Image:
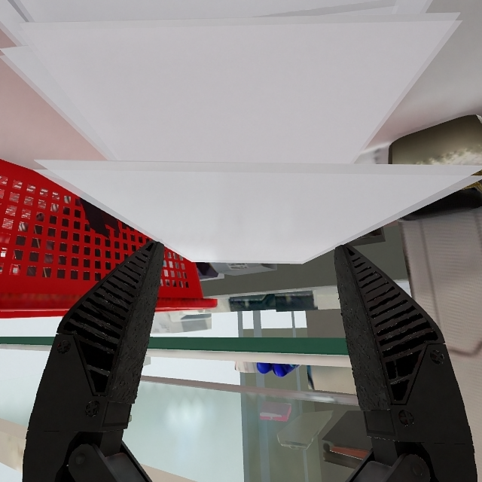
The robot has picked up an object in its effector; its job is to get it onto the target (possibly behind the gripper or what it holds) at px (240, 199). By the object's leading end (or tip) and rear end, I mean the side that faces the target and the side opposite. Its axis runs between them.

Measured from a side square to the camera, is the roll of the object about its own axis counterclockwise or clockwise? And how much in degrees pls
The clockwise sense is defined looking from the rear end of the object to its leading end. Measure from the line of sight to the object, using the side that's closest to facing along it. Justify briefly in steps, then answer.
Across its leading end, its midline runs from (160, 239) to (338, 242)
Square to the camera, that would run from (161, 239) to (338, 242)
So it's rolled about 1° clockwise
Final answer: clockwise, 1 degree

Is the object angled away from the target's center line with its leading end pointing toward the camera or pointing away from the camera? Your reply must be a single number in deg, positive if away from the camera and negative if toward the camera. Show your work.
If it were straight, the object would be seen about 76° from end-on
It's seen about 80° from end-on
Its rear end leans 80 - 76 = 4° away from the camera, so its leading end points toward the camera
Final answer: -4

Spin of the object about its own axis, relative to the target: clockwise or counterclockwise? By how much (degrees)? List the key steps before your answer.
Across its leading end, its midline runs from (160, 239) to (338, 242)
Matched to the target, that would run from (160, 239) to (337, 242)
So it's rolled about 1° counterclockwise
Final answer: counterclockwise, 1 degree

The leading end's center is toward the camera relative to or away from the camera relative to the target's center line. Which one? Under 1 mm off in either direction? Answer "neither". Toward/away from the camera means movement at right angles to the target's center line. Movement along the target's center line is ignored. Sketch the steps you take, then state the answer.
Leading end at (249, 241), target at (240, 199)
Gap along the axis ≈ 20.1 mm
Pushed straight on, it lands at (247, 203)
Its miss has a component of 4.4 px away from the camera
Scale that way ≈ 0.76 px/mm
Offset = 4.4 / 0.76 = 5.8 mm
Final answer: away
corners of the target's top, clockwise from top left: (13, 29), (466, 18), (295, 240), (183, 244)
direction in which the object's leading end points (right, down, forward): [0.02, -0.98, 0.17]
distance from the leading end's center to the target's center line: 6.8 mm
